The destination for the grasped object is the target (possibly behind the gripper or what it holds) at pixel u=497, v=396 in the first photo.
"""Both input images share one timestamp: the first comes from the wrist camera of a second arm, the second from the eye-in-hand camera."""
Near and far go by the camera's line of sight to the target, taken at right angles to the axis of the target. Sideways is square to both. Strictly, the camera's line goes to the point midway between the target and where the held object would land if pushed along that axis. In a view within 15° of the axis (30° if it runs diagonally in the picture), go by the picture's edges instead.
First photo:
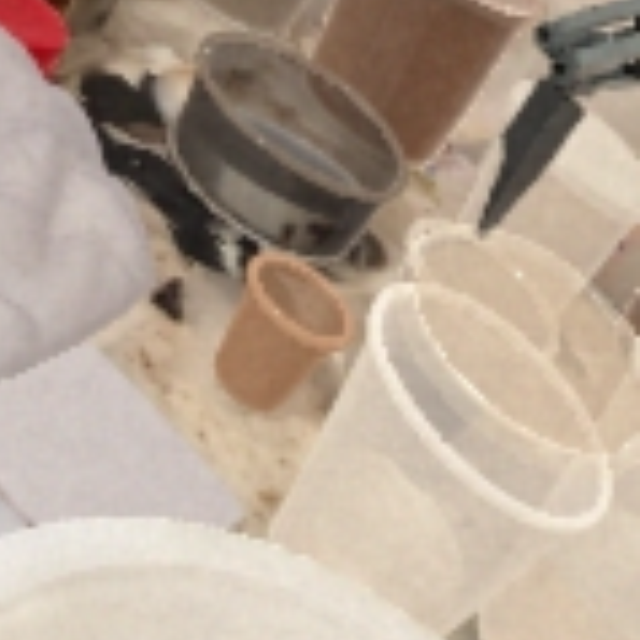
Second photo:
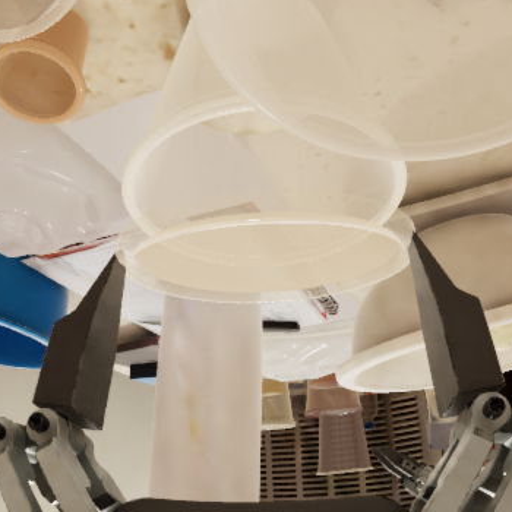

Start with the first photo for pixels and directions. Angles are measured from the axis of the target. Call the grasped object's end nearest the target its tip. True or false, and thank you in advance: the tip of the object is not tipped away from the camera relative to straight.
False

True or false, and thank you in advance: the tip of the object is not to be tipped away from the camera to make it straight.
True

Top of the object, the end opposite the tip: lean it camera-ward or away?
Away

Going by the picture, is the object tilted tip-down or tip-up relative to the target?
tip-down

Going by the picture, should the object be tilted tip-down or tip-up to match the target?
tip-up
